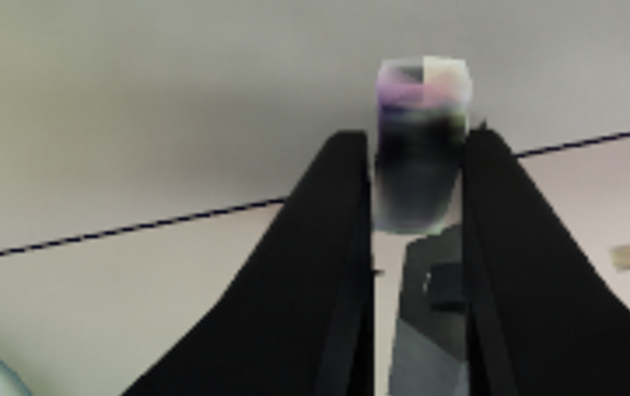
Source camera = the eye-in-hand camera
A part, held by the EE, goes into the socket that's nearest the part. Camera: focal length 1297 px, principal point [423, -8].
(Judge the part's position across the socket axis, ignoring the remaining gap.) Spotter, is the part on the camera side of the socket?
No

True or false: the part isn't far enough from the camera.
False

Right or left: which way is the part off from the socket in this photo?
It's off to the left.

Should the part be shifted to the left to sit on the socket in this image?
No

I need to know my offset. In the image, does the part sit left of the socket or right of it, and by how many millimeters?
Left of it, 7.1 mm
